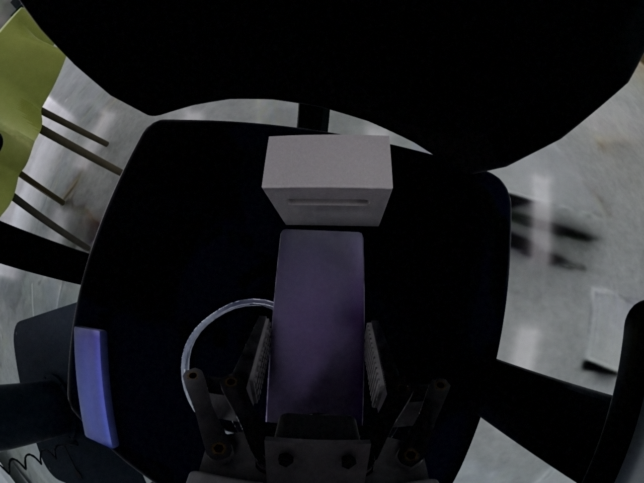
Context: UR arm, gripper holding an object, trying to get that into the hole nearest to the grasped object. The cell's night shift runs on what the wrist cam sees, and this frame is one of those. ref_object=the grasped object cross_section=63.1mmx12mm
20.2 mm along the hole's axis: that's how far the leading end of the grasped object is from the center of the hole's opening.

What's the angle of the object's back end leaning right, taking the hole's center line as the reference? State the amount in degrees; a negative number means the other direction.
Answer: 0
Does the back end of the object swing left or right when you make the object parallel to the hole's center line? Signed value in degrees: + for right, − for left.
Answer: 0
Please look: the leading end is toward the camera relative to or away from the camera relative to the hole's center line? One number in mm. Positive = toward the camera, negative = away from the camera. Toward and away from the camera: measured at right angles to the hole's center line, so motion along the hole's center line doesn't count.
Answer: -11.1
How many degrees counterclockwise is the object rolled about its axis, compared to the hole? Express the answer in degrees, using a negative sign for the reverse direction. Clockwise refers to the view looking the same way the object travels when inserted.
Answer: -5
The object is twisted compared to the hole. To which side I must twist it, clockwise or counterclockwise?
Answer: Counterclockwise
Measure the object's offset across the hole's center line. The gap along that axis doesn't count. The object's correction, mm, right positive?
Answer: 2.9 mm
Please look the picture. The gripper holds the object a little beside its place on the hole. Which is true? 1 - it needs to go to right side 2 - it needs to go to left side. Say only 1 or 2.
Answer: 1
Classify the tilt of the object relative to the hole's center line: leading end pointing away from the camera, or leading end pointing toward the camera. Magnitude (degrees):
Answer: away, 11°
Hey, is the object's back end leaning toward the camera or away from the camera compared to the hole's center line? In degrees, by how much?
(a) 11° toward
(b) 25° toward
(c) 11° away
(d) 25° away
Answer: a
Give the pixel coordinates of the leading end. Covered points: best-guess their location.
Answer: (322, 231)
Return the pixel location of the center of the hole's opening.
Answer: (327, 202)
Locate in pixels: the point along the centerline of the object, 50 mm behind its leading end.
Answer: (319, 295)
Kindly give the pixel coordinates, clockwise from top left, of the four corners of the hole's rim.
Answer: (283, 198), (370, 199), (369, 206), (287, 205)
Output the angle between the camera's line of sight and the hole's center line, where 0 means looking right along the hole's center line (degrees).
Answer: 68°
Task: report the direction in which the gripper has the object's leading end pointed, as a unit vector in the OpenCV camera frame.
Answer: [0.04, -0.90, 0.43]
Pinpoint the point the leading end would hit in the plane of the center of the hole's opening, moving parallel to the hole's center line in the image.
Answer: (323, 207)
